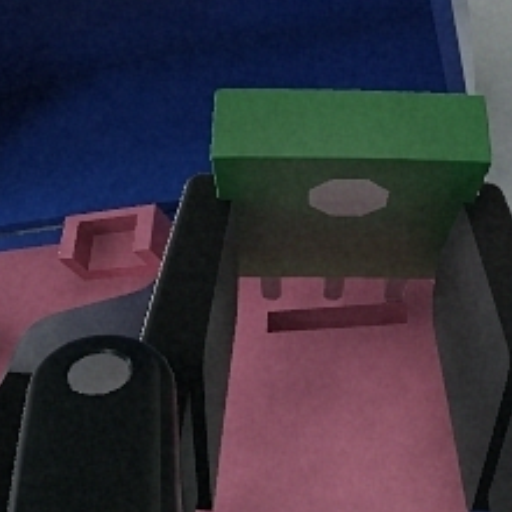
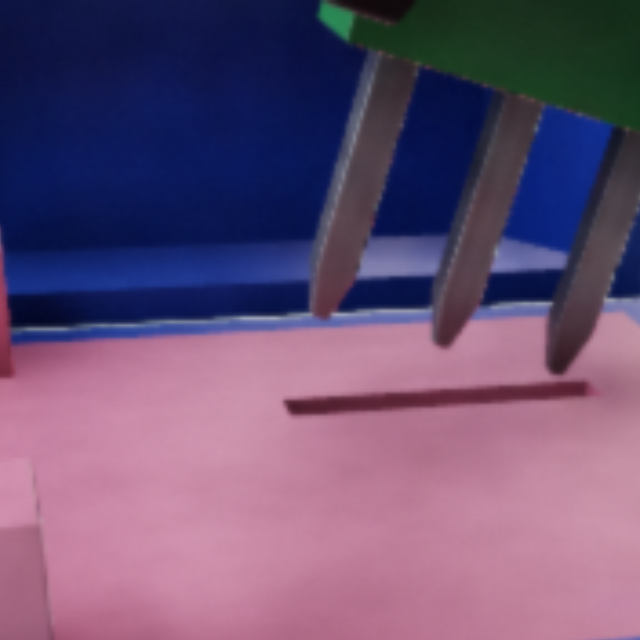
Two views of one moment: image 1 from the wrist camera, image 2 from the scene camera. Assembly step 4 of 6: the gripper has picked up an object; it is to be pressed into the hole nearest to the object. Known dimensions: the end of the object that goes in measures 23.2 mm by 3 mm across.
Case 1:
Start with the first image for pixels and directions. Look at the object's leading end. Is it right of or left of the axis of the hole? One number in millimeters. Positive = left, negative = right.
-0.1
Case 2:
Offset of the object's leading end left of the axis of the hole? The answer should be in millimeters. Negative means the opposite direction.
-0.1
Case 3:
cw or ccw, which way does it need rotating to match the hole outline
cw
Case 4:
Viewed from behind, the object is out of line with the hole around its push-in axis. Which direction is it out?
Counterclockwise
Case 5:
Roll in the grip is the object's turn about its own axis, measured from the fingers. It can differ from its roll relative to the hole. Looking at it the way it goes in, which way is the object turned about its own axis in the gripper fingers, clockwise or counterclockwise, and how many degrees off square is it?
2° counterclockwise
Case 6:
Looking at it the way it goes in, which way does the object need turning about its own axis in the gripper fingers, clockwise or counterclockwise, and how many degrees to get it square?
2° clockwise
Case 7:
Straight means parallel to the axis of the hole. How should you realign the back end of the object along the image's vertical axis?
Tilt it up
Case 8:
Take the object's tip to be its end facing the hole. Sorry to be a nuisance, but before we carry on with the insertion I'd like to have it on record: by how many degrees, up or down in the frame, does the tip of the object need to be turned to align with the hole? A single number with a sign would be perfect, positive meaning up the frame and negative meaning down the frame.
-2°
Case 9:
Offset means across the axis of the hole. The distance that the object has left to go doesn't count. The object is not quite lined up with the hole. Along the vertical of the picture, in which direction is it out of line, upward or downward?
Upward
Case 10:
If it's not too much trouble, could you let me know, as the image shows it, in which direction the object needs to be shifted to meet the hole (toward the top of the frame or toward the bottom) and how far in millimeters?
Toward the bottom of the frame, 2.2 mm
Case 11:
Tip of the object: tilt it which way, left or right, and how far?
17° to the right
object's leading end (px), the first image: (331, 297)
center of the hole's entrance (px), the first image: (335, 317)
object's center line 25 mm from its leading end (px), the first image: (339, 235)
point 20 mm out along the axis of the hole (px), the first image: (302, 269)
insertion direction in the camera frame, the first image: [0.22, 0.35, 0.91]
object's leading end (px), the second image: (439, 346)
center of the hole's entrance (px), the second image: (444, 397)
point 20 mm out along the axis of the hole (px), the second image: (448, 132)
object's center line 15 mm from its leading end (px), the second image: (500, 157)
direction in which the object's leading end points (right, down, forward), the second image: [-0.31, 0.86, 0.41]
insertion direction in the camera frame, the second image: [-0.03, 0.88, 0.47]
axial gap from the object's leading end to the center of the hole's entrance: 3.5 mm
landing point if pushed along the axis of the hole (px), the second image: (439, 388)
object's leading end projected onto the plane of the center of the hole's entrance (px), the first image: (336, 305)
